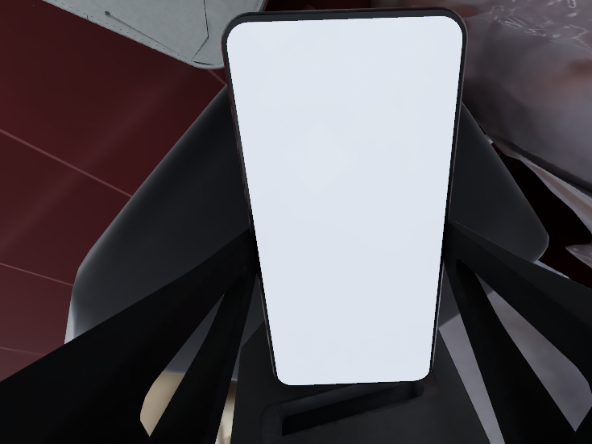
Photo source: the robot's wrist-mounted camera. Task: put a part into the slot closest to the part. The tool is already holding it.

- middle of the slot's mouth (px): (352, 399)
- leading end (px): (353, 376)
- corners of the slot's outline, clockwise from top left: (277, 405), (416, 367), (426, 394), (277, 437)
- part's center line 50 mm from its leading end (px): (351, 297)
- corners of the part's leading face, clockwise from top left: (287, 369), (417, 364), (422, 383), (284, 389)
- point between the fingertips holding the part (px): (349, 235)
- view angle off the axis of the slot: 14.4 degrees
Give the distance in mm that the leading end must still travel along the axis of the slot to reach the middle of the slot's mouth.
Can't tell exactly when looking along the axis: roughly 11 to 32 mm. A side view would help.
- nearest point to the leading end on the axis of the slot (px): (353, 383)
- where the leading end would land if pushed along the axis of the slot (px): (352, 393)
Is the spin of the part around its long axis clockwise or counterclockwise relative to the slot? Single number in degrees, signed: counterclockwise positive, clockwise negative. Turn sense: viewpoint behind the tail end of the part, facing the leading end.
-10.2
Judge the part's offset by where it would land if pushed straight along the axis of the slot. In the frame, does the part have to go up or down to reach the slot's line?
It has to go down in the frame.
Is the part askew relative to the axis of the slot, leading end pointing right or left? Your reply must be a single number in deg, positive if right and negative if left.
+1.4
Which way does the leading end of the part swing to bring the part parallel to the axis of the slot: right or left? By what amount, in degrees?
left, 1.4 degrees
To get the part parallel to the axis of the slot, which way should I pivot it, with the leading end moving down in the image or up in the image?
up
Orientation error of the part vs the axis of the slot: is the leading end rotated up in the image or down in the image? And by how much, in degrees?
down, 12.8 degrees
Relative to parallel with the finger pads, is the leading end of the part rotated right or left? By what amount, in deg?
right, 1.1 degrees
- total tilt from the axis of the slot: 12.9 degrees
